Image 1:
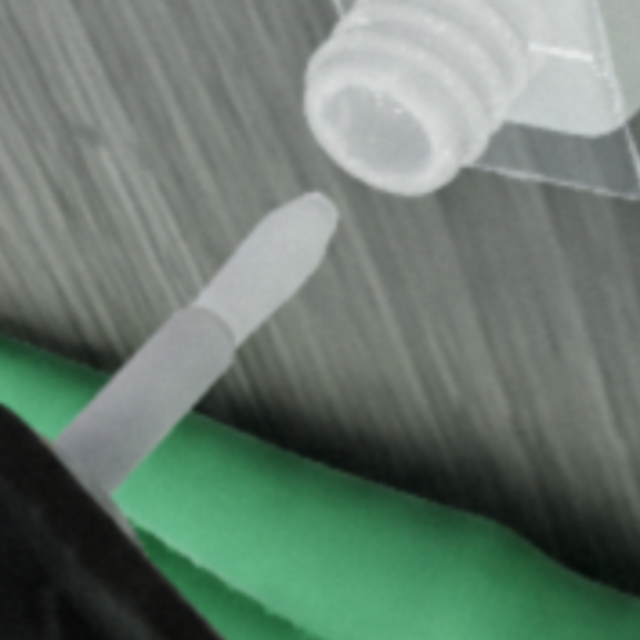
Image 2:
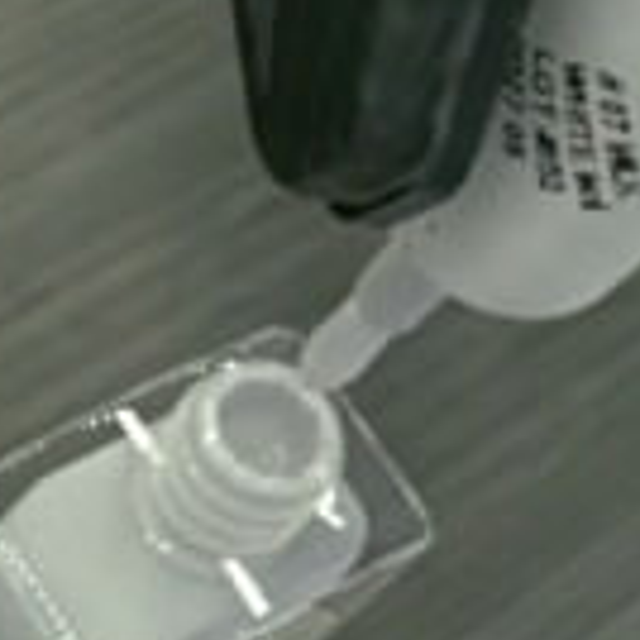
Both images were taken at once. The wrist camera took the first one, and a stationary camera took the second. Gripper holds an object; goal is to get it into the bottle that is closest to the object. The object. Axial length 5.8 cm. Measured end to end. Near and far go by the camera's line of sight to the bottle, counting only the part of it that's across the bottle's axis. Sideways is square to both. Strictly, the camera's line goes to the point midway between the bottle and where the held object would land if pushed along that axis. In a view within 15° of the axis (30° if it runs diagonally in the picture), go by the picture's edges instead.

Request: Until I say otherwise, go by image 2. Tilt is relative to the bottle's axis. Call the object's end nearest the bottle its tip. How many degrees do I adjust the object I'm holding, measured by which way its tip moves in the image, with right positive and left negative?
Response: 3°

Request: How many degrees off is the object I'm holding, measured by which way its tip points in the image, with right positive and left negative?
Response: -3°

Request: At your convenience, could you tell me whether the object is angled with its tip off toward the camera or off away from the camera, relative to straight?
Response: Away
